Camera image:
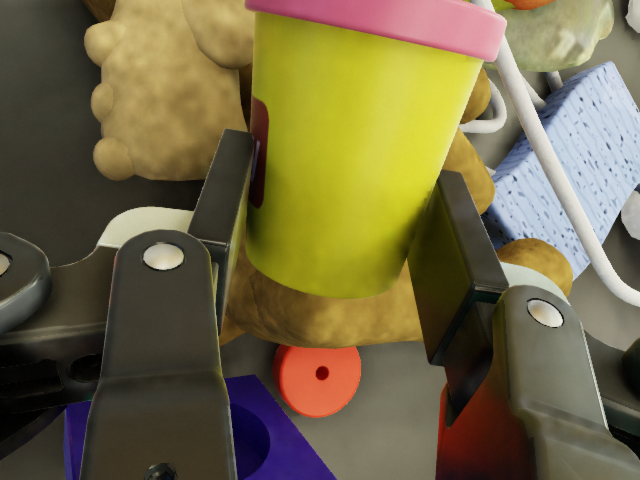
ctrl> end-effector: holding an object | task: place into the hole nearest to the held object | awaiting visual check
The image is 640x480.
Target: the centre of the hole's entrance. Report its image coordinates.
(196, 438)
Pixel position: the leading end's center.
(322, 258)
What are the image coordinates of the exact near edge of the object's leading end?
(326, 299)
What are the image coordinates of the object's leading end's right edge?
(397, 270)
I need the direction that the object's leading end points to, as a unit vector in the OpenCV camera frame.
[-0.19, 0.90, 0.39]
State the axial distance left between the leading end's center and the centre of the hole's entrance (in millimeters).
55.6 mm
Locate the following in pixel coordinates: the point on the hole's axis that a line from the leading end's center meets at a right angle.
(217, 239)
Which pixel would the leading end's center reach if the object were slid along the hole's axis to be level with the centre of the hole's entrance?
(290, 460)
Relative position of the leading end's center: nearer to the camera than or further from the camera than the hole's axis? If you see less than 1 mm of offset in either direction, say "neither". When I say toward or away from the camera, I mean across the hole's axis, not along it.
nearer
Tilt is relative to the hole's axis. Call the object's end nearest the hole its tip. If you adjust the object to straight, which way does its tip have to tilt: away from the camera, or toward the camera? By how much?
Toward the camera, 11 degrees
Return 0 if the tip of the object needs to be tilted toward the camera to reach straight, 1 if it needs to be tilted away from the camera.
0
